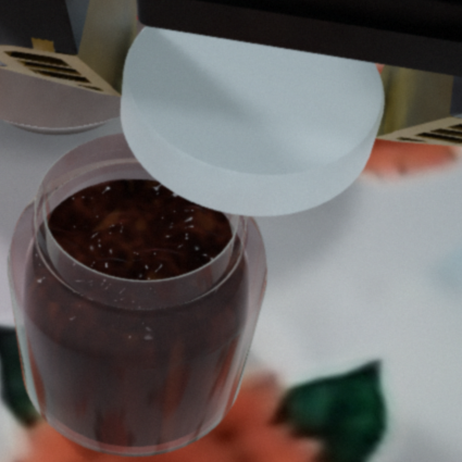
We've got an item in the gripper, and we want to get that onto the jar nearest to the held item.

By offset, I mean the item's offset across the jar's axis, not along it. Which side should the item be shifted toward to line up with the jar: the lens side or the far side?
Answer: the lens side
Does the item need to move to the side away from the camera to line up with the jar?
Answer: No
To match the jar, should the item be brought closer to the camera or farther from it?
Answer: Closer
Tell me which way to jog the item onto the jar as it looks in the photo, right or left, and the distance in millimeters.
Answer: Left, 22.0 millimeters
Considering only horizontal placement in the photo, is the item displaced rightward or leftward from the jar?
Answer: It's displaced rightward.
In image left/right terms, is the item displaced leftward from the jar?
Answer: No
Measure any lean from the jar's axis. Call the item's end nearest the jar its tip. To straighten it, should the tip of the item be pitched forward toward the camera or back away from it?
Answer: The tip should be pitched forward toward the camera.
